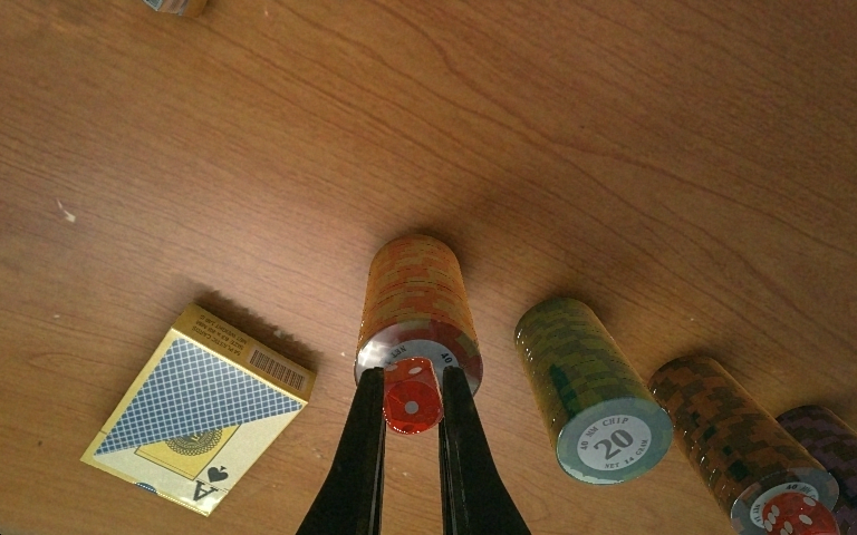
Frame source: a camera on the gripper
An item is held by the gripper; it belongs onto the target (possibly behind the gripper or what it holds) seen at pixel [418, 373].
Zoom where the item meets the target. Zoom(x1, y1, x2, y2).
zoom(310, 260, 540, 490)
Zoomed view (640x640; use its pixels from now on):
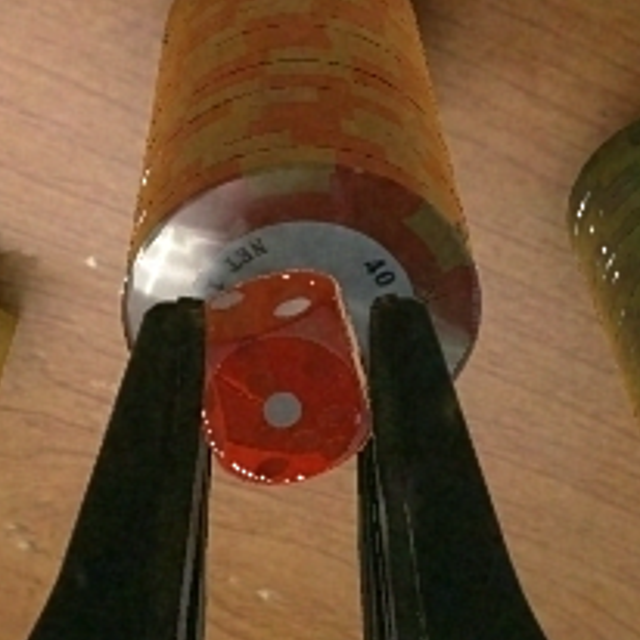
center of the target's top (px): (302,316)
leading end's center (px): (280,341)
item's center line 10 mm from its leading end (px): (281,382)
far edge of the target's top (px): (305,454)
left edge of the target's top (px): (121,321)
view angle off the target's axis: 38°
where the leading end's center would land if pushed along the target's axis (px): (280,318)
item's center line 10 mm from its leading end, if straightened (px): (281,404)
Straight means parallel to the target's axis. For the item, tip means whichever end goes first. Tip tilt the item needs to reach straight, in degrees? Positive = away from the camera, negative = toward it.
-15°
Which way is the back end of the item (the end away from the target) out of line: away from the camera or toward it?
Toward it
